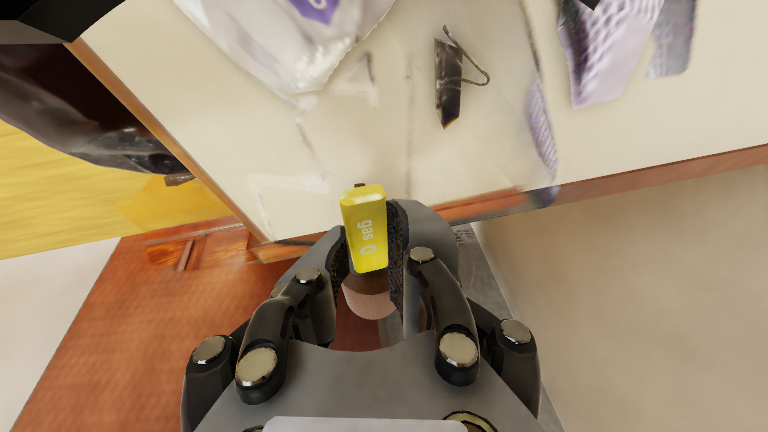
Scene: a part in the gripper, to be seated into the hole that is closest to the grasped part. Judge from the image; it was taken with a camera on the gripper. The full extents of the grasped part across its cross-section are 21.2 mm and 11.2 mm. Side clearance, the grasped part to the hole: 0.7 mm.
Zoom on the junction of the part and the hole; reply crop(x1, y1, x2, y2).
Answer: crop(300, 180, 440, 320)
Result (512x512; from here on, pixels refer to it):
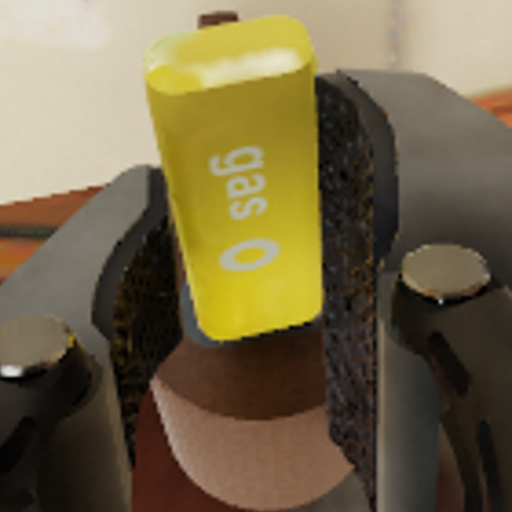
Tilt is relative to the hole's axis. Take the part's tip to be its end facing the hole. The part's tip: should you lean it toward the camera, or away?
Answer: away
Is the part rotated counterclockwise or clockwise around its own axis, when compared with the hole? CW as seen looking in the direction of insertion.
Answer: counterclockwise
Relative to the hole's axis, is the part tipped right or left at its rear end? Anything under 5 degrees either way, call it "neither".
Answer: neither
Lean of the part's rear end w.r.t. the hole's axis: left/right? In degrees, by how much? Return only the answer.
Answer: 1 degree left
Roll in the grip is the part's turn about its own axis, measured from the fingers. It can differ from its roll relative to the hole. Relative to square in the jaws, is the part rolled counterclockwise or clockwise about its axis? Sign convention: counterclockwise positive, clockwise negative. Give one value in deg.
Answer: 10
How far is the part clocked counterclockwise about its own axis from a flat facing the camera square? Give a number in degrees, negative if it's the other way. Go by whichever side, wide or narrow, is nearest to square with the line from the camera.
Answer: 5
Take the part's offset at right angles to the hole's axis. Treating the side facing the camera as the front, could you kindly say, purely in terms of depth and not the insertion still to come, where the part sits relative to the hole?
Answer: In front of it
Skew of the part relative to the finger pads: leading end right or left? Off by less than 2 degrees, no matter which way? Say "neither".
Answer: neither
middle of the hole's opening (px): (260, 299)
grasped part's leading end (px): (260, 308)
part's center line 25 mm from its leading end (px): (249, 222)
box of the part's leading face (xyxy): [199, 274, 321, 343]
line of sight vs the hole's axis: 28 degrees
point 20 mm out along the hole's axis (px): (255, 237)
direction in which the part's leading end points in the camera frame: [0.03, 0.65, 0.76]
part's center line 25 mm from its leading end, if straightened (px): (253, 228)
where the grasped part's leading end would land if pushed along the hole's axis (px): (260, 312)
